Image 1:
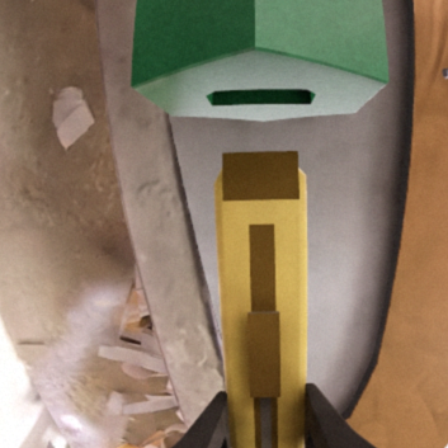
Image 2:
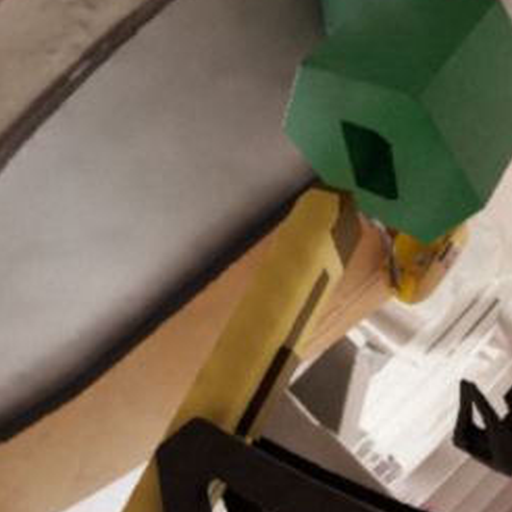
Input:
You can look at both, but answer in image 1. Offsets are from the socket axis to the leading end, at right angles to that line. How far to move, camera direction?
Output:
1.6 mm away from the camera.
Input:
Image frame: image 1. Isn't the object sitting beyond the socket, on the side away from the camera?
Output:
No
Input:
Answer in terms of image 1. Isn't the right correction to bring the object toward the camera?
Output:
No
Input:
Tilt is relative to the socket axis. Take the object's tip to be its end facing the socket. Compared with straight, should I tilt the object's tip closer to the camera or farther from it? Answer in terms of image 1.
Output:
Closer to the camera.
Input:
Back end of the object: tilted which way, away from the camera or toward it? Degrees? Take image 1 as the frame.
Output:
Toward the camera, 11°
